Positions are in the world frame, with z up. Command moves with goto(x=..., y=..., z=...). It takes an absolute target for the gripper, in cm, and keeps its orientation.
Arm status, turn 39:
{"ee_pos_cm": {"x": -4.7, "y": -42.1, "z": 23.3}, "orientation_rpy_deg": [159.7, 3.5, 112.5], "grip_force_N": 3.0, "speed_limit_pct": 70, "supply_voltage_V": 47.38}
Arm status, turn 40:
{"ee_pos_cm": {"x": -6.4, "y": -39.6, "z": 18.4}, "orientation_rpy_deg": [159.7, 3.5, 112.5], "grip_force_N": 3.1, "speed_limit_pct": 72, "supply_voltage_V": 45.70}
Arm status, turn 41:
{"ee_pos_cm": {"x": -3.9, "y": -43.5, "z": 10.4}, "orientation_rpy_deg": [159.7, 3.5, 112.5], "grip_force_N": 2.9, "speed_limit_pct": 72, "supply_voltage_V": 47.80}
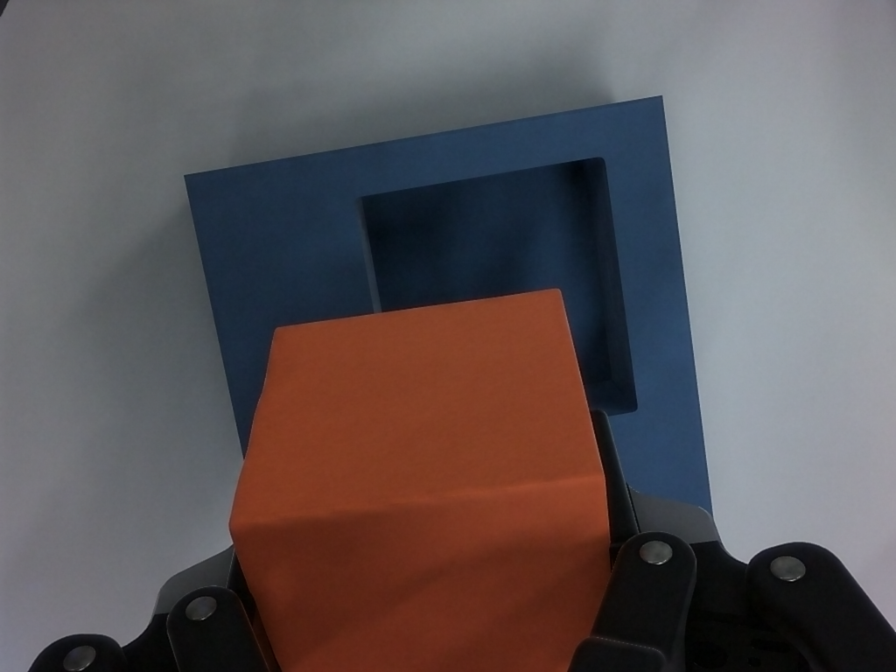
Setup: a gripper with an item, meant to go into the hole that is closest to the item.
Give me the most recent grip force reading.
2.9 N
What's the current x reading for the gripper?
-3.9 cm
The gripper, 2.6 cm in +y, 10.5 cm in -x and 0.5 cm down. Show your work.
Now at {"x": -3.9, "y": -43.5, "z": 10.4}
Move by {"x": -10.5, "y": 2.6, "z": -0.5}
x: -3.9 - 10.5 = -14.4
y: -43.5 + 2.6 = -40.9
z: 10.4 - 0.5 = 9.9
Final answer: goto(x=-14.4, y=-40.9, z=9.9)
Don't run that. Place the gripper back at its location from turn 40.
goto(x=-6.4, y=-39.6, z=18.4)
